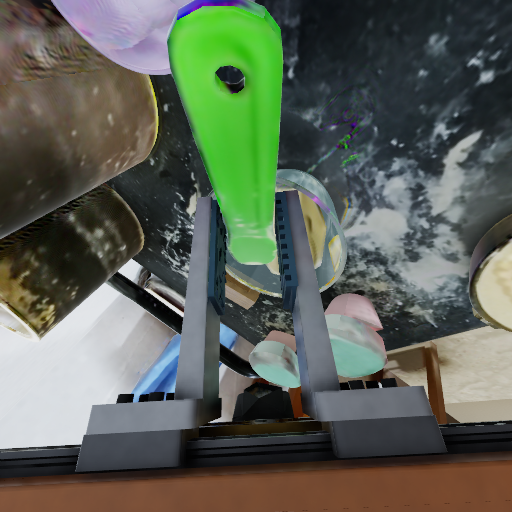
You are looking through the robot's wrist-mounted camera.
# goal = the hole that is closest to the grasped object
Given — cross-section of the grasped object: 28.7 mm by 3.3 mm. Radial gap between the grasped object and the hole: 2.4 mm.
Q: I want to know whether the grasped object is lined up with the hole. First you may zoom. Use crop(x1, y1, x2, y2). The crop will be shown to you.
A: crop(210, 170, 360, 320)
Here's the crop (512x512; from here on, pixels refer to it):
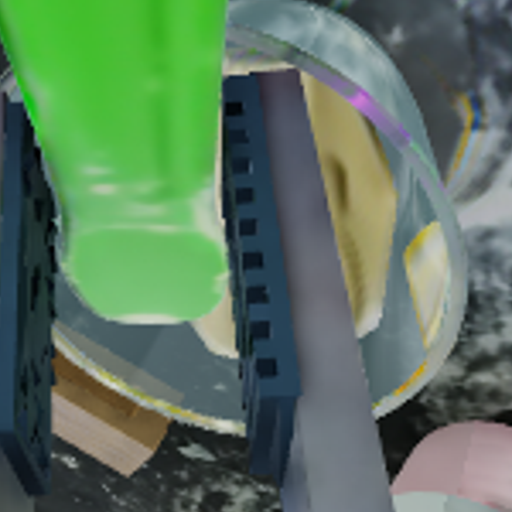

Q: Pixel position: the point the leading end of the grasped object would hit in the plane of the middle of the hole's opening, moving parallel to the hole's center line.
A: (127, 369)

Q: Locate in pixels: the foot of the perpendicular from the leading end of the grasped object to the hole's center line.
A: (101, 321)

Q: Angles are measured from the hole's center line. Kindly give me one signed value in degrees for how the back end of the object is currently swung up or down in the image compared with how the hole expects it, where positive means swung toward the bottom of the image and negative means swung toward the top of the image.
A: +2.1°

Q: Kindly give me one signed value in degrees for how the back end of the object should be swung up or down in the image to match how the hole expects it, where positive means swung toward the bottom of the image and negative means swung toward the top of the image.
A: -2.1°

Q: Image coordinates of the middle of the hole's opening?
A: (86, 373)

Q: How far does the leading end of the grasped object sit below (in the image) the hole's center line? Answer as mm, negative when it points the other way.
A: -1.3

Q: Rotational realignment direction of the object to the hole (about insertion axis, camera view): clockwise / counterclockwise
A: clockwise

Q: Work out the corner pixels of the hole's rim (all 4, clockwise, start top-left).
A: (39, 328), (148, 392), (133, 418), (23, 353)

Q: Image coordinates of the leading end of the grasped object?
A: (153, 317)

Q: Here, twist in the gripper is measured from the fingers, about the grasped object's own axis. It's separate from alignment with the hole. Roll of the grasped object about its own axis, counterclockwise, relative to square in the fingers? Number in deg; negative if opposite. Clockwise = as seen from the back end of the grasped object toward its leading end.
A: -3.3
